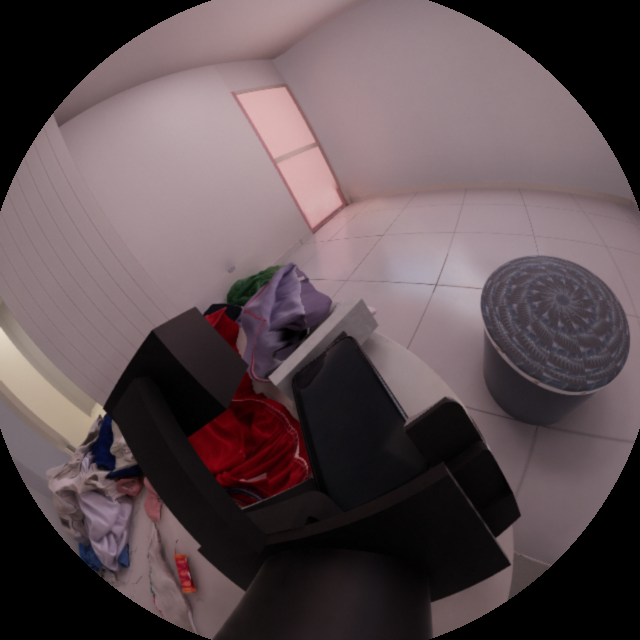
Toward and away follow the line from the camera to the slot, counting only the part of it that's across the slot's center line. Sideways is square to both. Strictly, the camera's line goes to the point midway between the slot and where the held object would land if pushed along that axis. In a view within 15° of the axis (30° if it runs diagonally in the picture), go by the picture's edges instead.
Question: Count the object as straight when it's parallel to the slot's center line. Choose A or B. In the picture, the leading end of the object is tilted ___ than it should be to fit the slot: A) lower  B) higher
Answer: B
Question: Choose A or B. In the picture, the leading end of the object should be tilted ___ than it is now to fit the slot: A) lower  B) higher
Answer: A
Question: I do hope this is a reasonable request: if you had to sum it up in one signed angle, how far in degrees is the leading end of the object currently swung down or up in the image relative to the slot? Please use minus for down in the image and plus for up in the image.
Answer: +25.6°
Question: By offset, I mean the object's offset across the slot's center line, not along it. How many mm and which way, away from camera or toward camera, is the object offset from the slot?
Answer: 11 mm toward the camera.
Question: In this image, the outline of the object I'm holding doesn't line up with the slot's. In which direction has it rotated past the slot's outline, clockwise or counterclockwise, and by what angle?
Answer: Counterclockwise, 5.9°.
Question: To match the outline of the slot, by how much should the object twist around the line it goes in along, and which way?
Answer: Clockwise, 5.9°.
